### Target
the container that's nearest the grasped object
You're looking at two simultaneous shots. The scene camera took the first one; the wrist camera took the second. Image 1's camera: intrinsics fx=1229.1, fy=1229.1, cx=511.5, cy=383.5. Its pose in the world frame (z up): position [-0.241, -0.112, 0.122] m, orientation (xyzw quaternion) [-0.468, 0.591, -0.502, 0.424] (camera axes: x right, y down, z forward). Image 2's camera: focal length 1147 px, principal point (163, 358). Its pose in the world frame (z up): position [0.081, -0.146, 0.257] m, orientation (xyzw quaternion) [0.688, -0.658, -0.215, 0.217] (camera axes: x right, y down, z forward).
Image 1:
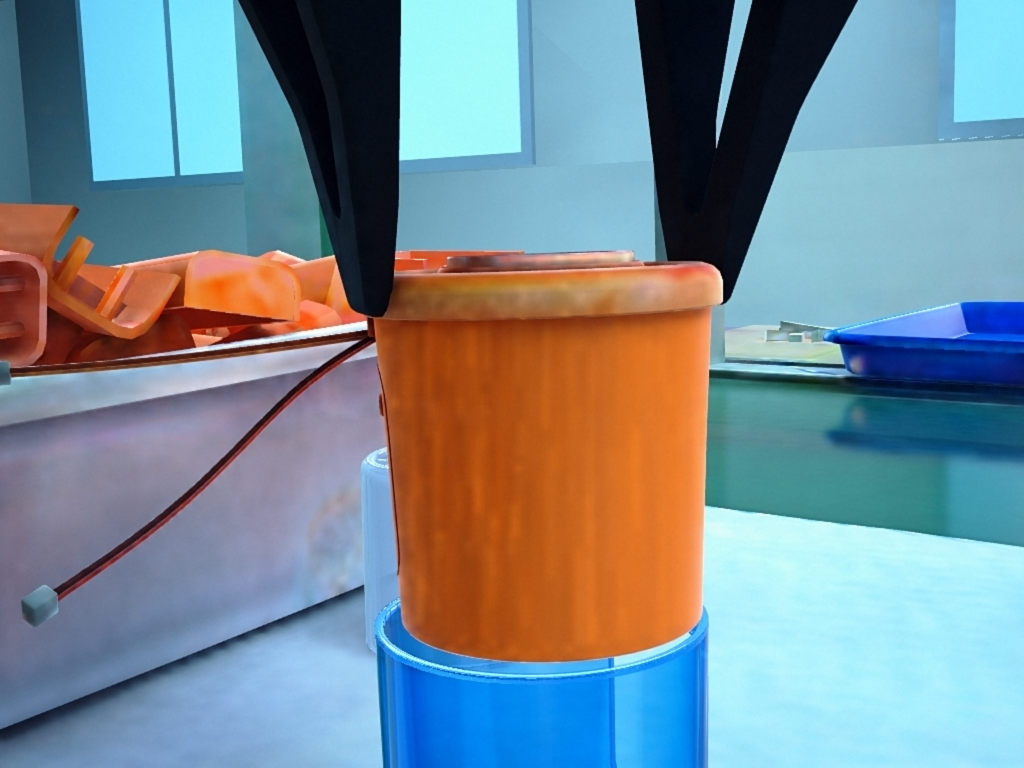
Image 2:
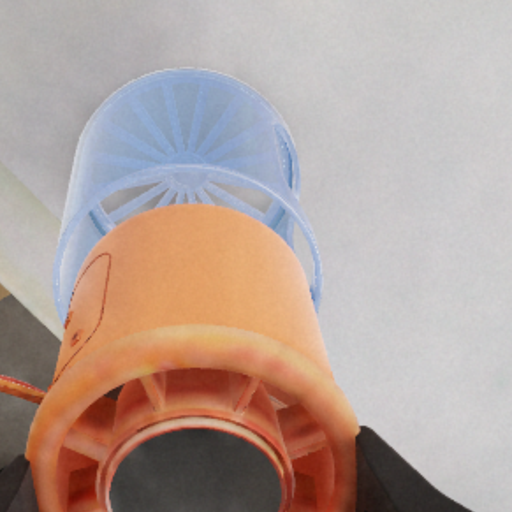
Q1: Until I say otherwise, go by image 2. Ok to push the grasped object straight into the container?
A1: Not yet. Move the grasped object 4 mm toward the viewer. Then push it straight in.
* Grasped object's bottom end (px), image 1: (551, 613)
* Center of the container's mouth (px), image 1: (540, 615)
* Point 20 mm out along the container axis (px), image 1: (537, 499)
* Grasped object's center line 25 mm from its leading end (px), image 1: (546, 464)
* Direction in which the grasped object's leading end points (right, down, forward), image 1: [0.03, 0.99, 0.11]
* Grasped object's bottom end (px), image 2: (190, 309)
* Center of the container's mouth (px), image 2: (187, 288)
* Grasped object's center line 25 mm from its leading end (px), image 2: (192, 378)
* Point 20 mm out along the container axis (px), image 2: (188, 343)
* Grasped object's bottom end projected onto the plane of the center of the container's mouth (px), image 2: (190, 305)
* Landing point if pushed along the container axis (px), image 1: (551, 622)
